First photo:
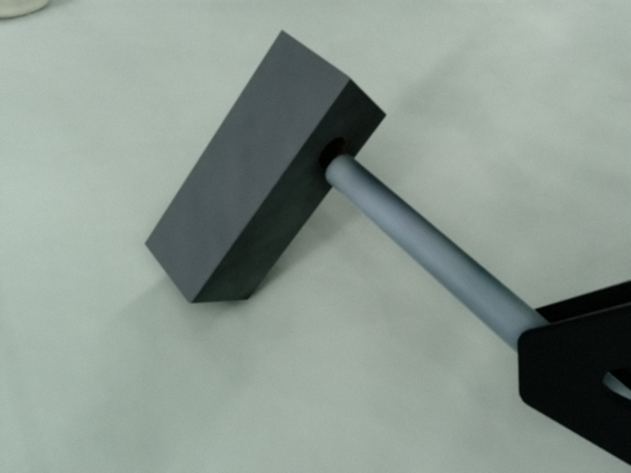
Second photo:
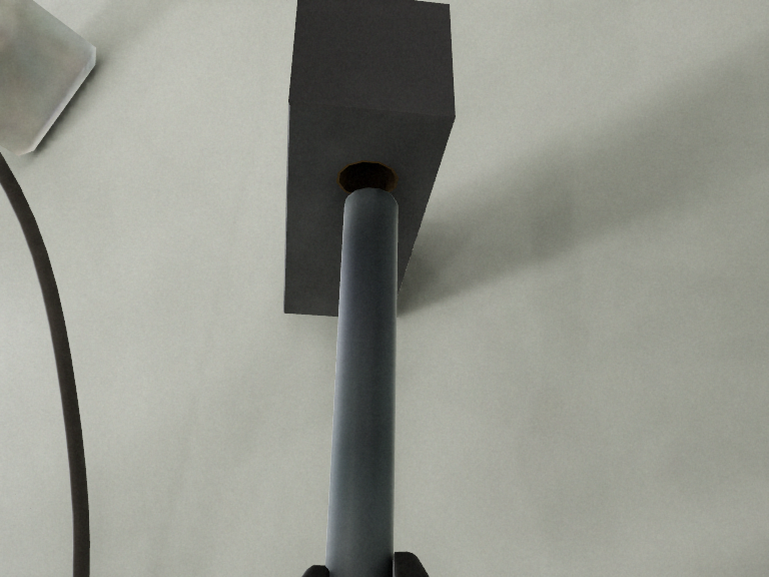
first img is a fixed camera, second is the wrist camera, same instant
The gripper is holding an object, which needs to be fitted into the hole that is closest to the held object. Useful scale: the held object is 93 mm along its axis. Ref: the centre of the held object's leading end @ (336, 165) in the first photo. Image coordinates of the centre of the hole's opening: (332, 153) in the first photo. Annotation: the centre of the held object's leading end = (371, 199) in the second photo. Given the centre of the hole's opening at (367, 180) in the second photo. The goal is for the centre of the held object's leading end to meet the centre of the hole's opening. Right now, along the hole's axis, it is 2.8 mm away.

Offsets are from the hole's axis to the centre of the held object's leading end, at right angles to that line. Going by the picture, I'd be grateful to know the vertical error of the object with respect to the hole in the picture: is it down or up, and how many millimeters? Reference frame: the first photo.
Down, 2.1 mm
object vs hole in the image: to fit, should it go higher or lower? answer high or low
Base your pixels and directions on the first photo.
high
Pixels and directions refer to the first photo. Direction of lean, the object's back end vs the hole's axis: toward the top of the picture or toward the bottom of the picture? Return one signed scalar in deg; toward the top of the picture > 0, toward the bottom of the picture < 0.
-1
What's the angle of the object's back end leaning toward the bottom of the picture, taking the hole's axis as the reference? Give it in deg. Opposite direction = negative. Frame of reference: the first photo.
1
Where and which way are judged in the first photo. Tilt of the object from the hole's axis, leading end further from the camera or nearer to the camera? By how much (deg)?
1° further
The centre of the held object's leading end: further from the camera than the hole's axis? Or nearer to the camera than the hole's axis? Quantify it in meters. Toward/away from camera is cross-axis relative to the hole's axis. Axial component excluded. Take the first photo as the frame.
0.0012 m further
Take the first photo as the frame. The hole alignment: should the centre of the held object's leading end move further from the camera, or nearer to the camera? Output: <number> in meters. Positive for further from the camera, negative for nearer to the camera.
-0.0012
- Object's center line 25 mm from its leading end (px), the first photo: (399, 220)
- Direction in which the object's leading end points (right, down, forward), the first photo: [-0.63, -0.64, 0.43]
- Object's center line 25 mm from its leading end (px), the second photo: (367, 323)
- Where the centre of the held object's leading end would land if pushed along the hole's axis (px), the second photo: (371, 187)
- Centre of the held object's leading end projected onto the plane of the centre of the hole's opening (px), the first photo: (329, 160)
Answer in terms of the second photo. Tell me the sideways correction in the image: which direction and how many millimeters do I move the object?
Left, 0.8 mm
